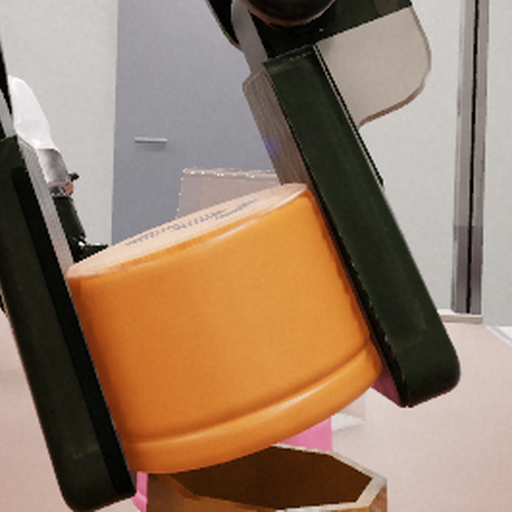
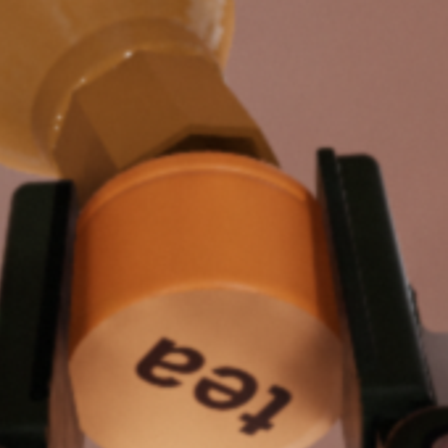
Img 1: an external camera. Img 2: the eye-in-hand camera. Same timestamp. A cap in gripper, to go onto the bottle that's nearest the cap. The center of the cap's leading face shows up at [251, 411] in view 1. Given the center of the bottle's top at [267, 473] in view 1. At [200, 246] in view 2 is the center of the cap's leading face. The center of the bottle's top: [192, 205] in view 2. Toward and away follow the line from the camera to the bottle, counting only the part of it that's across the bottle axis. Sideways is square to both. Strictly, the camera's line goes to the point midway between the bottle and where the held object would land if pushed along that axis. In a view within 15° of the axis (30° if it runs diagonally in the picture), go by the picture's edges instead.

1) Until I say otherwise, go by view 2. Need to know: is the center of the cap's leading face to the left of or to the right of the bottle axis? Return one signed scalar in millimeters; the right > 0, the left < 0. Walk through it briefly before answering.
Leading end at [200, 246], bottle at [192, 205]
Gap along the axis ≈ 6.4 mm
Pushed straight on, it lands at [179, 212]
Its miss has a component of 14.5 px to the left
Scale that way ≈ 8.09 px/mm
Offset = 14.5 / 8.09 = 1.8 mm
=> -1.8
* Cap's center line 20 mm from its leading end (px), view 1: [187, 233]
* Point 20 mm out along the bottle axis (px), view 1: [267, 281]
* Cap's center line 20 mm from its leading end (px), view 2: [208, 383]
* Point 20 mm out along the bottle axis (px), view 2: [265, 319]
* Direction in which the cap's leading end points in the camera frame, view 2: [-0.01, -0.57, 0.82]
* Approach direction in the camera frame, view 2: [-0.38, -0.52, 0.76]
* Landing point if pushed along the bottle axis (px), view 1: [251, 473]
